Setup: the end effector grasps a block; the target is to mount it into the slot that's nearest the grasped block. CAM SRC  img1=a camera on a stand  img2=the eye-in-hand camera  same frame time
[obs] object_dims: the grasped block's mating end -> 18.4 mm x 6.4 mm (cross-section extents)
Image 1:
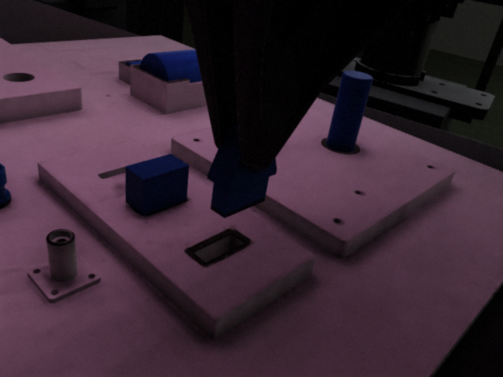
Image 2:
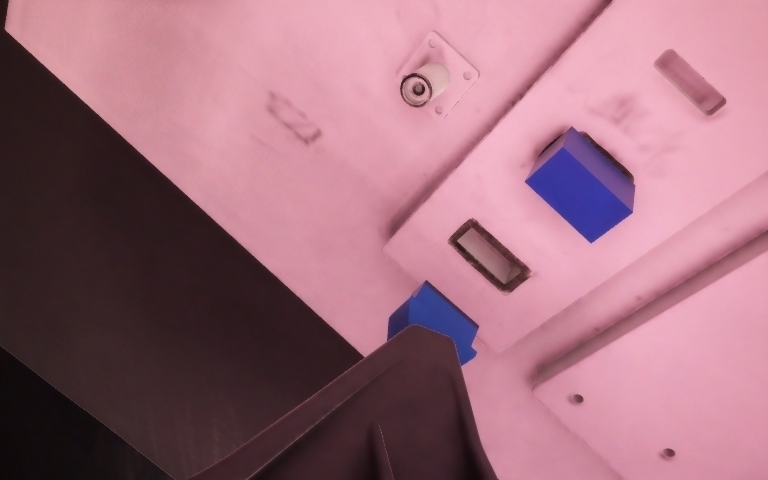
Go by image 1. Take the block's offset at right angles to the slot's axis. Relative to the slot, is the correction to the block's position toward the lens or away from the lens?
Away from the lens
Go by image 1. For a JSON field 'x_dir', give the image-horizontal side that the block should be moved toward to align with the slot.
left
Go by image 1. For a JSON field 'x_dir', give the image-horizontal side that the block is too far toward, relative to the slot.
right
